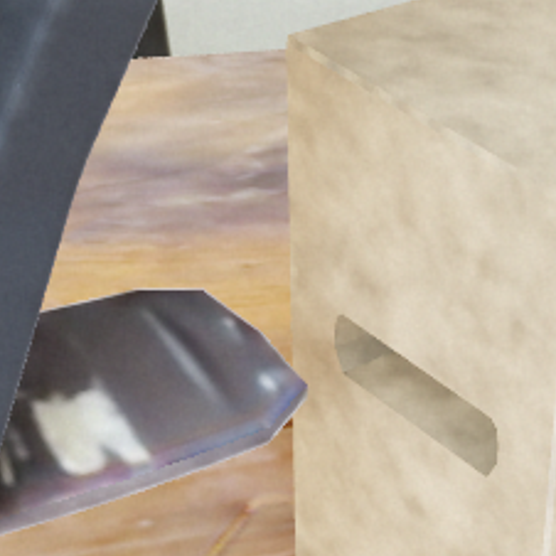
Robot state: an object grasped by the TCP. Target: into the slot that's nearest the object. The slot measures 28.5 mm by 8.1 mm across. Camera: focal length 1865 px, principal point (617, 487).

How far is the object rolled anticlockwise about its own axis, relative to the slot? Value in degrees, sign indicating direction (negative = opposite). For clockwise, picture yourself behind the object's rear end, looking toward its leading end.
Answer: -13

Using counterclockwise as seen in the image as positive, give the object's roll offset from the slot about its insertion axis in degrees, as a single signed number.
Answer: -13

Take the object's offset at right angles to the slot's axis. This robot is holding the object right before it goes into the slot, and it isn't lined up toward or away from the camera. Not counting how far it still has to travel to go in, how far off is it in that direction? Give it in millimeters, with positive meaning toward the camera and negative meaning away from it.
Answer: +8.1 mm

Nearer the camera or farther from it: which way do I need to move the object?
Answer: Farther from it.

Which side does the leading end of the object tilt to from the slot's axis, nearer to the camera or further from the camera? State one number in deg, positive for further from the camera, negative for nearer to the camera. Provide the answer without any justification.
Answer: 4

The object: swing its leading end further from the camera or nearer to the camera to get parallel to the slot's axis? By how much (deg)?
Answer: Nearer, 4 deg

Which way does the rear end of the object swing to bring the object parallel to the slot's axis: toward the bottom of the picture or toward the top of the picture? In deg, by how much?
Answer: Down, 5 deg
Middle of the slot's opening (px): (413, 394)
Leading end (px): (271, 350)
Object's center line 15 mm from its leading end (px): (143, 387)
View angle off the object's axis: 57 deg
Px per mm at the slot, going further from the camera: 4.8
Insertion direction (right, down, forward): [0.71, -0.37, 0.60]
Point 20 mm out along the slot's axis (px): (265, 459)
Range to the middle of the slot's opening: 21.0 cm
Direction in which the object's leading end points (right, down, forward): [0.70, -0.28, 0.66]

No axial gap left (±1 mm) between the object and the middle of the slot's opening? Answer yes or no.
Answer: No
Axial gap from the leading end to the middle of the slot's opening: 18.7 mm
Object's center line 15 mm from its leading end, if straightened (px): (143, 401)
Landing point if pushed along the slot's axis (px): (414, 294)
